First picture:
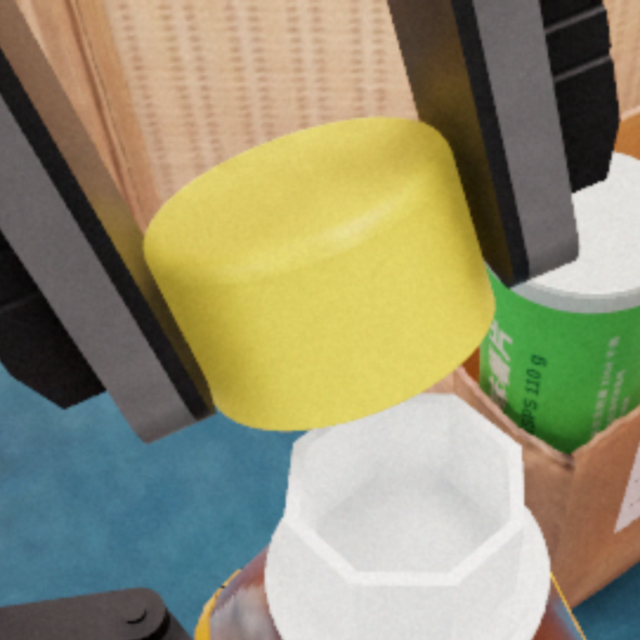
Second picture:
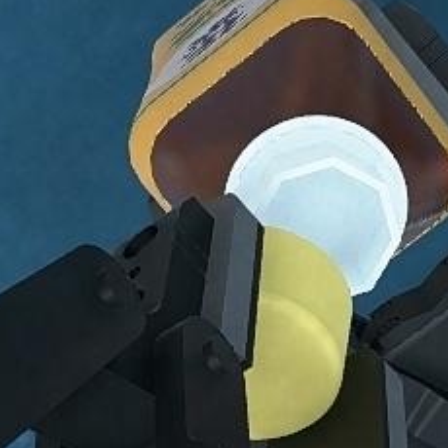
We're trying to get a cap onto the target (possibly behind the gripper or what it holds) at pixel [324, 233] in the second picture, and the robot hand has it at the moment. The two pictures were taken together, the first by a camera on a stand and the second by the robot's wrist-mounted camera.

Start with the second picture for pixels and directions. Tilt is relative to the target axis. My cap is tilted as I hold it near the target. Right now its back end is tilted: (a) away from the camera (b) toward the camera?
a
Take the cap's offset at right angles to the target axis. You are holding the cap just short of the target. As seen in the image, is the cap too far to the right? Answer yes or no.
No
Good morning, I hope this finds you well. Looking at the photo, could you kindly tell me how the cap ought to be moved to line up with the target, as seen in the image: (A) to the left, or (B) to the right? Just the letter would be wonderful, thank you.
B
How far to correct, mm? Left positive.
-13.2 mm
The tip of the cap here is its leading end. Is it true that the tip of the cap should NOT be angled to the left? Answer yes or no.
no
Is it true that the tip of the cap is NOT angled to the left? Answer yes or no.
yes
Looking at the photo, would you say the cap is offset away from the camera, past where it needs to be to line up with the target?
Yes
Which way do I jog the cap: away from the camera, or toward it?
toward
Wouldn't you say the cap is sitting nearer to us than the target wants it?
No
